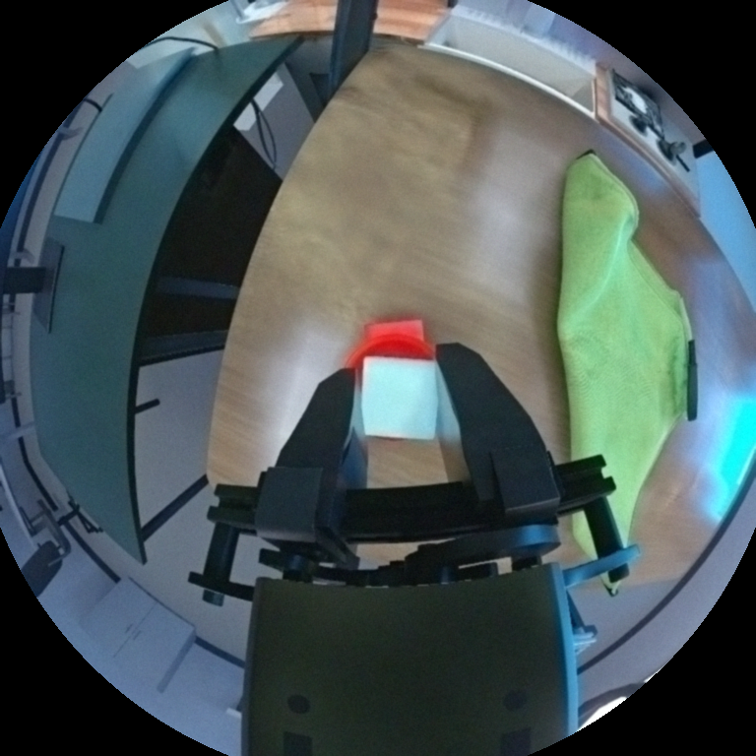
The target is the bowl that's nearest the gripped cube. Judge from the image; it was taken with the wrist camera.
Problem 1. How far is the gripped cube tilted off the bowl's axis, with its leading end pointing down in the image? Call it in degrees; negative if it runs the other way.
7
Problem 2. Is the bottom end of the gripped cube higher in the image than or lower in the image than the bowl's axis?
higher
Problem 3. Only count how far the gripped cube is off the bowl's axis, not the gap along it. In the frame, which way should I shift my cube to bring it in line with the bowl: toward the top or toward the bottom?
bottom
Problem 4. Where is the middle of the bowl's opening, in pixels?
[395, 390]
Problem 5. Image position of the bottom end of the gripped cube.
[400, 390]
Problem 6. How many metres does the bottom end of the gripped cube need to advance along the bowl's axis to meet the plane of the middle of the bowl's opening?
Unclear from nearly end-on: about 0.0050 to 0.0170 m. A side view would help.
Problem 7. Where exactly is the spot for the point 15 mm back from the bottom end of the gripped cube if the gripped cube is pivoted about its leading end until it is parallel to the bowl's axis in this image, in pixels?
[400, 401]
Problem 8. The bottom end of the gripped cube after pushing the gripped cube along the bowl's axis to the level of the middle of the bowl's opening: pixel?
[400, 383]
